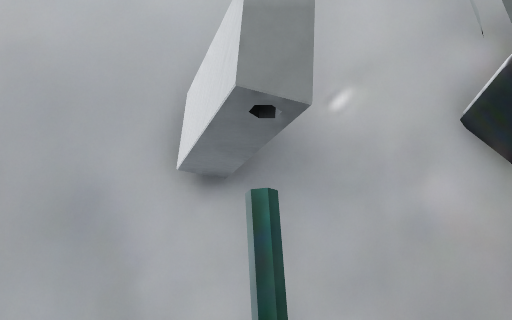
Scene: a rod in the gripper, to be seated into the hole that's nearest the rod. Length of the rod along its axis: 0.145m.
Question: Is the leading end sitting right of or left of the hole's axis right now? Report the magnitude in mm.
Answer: 0 mm
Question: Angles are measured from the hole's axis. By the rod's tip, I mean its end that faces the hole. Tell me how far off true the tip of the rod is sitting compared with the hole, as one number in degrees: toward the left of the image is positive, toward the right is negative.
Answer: 7.5°
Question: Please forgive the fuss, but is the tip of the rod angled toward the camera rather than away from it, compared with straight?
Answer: Yes
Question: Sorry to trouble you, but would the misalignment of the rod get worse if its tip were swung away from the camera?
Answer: No
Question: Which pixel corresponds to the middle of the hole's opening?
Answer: [265, 111]
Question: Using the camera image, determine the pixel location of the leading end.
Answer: [261, 191]
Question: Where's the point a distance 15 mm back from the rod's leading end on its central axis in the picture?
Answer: [265, 255]
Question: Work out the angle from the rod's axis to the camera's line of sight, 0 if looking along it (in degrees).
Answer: 76.5
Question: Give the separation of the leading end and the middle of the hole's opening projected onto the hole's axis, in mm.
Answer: 21
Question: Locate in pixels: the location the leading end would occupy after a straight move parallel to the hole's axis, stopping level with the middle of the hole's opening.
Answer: [266, 112]
